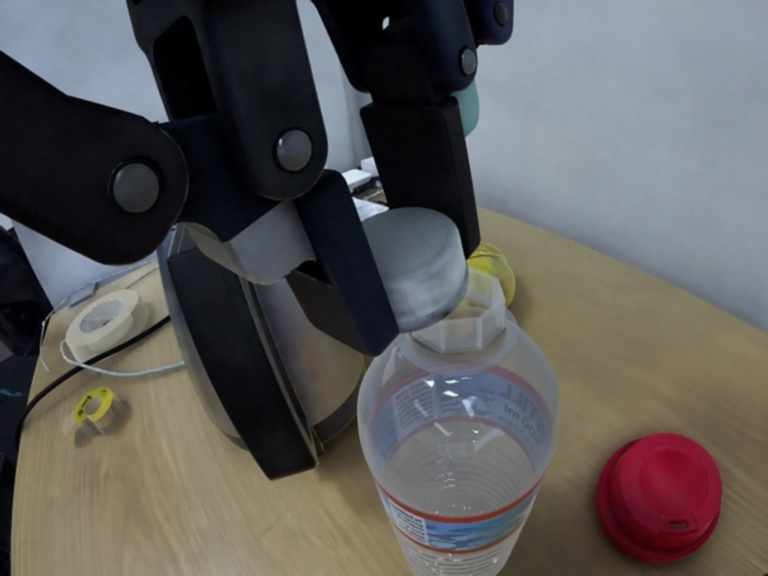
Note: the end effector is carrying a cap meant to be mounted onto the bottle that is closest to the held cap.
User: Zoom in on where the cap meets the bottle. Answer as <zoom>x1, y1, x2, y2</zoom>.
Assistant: <zoom>310, 120, 600, 410</zoom>
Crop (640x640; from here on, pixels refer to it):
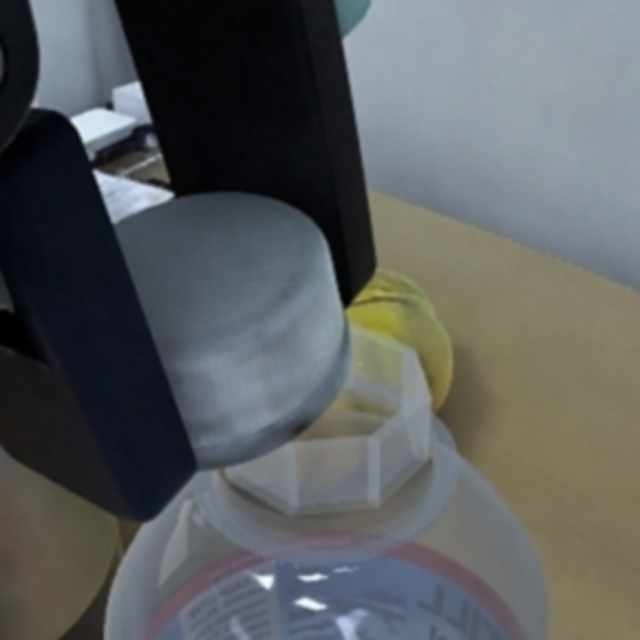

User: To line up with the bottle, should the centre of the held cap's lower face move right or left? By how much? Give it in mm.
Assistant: Right, 11.3 mm

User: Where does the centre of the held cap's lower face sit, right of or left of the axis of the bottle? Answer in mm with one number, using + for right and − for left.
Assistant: -11.3

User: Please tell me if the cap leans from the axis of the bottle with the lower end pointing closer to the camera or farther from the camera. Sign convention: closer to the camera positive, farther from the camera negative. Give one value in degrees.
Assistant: -8

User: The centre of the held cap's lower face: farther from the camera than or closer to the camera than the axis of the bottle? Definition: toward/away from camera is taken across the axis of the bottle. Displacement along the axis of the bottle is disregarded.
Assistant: Closer

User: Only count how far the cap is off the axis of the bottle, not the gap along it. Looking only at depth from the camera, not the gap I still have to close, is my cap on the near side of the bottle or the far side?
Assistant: It's on the near side.

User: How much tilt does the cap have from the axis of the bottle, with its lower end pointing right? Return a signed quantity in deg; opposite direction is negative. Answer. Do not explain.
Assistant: 6

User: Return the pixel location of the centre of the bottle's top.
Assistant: (321, 381)

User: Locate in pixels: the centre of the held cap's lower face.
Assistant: (211, 363)

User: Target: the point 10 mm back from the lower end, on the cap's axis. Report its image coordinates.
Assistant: (187, 287)

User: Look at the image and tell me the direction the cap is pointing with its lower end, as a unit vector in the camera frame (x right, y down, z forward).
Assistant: [0.26, 0.71, 0.65]

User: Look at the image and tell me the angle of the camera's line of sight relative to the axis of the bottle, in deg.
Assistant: 54°

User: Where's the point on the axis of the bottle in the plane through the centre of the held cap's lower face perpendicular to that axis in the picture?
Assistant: (319, 346)

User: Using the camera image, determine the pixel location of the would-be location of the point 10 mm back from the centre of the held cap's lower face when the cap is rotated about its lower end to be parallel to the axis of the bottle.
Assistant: (198, 278)

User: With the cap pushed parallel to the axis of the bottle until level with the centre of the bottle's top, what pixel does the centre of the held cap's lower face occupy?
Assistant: (215, 398)
